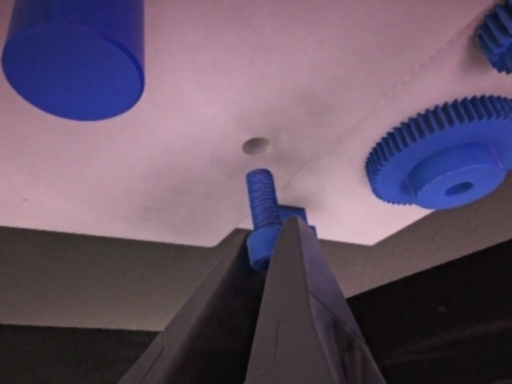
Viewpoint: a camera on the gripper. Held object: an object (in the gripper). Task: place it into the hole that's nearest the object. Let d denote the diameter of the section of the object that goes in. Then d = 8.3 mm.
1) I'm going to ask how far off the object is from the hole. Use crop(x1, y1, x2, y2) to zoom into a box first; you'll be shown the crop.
crop(150, 100, 320, 270)
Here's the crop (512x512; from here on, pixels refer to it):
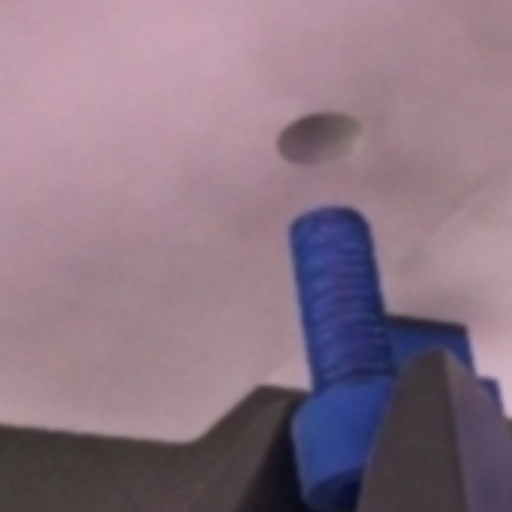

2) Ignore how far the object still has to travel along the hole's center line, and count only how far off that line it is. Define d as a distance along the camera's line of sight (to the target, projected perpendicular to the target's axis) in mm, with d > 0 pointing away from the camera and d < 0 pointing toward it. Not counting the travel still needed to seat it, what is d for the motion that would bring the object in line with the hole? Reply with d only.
-2

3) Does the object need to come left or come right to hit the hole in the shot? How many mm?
Right, 1 mm

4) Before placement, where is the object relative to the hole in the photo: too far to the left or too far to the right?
It's too far to the left.
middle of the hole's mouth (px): (321, 141)
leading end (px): (329, 228)
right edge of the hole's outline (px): (365, 133)
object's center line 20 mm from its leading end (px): (361, 407)
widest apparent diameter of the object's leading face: 83 px
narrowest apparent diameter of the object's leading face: 44 px
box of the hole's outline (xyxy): [279, 114, 364, 166]
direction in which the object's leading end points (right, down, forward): [-0.15, -0.85, 0.50]
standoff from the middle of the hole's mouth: 9 mm
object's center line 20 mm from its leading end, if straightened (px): (359, 408)
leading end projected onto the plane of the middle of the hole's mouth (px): (316, 155)
